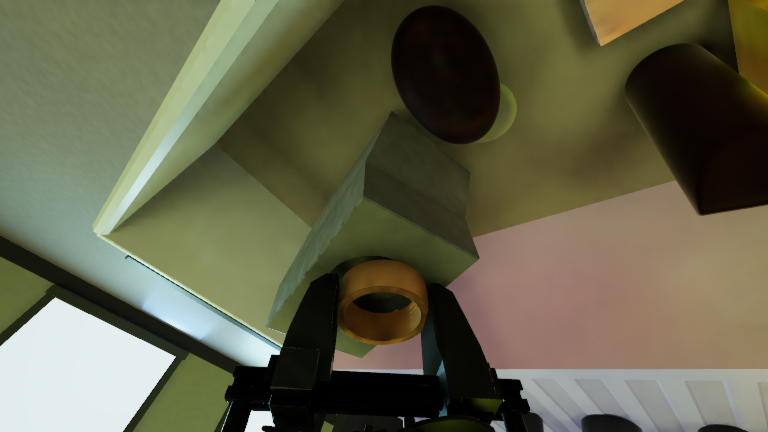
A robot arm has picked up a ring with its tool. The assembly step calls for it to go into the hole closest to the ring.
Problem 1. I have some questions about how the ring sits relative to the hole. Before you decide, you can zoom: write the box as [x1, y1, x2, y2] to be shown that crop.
[270, 220, 470, 420]
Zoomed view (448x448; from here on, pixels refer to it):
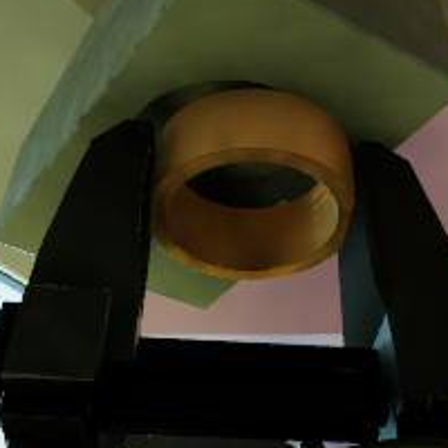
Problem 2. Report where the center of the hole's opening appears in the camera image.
(227, 151)
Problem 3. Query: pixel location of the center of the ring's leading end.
(251, 158)
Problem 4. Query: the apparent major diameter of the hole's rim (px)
201 px
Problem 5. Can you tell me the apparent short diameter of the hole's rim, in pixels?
132 px
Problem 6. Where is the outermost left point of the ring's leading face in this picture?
(154, 158)
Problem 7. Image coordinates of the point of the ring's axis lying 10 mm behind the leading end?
(252, 198)
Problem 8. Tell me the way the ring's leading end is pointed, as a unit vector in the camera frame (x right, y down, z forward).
[-0.01, -0.58, 0.82]
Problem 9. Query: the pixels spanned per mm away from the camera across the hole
3.2
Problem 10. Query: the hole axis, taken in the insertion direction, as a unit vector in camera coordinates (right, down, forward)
[-0.01, -0.60, 0.80]
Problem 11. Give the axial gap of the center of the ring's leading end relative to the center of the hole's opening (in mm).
1.9 mm
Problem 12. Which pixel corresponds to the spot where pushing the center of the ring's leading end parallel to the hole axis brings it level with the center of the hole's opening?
(251, 151)
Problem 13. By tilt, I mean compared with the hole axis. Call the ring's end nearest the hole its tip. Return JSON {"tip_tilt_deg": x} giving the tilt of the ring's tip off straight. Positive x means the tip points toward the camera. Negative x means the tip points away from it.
{"tip_tilt_deg": -1.8}
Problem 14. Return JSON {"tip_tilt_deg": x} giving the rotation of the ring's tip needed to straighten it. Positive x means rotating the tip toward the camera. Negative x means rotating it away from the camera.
{"tip_tilt_deg": 1.8}
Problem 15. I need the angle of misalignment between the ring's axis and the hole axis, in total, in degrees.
1.9 degrees
